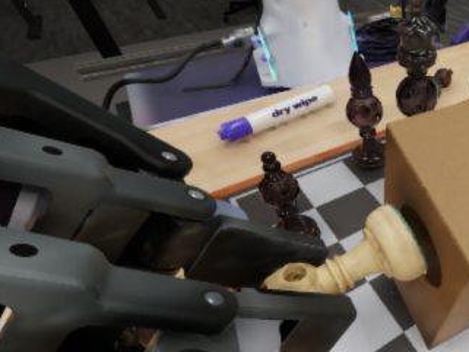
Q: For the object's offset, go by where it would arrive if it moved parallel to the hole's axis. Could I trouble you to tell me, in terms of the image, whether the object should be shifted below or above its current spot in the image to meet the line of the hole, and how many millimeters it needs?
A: Below, 4.8 mm
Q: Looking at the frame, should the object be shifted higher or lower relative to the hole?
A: Lower
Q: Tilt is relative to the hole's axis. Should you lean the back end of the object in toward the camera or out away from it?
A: toward
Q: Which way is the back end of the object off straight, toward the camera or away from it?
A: Away from the camera, by 4°.
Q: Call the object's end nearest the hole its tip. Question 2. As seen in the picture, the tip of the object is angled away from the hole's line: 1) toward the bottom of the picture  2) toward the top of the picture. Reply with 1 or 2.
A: 2
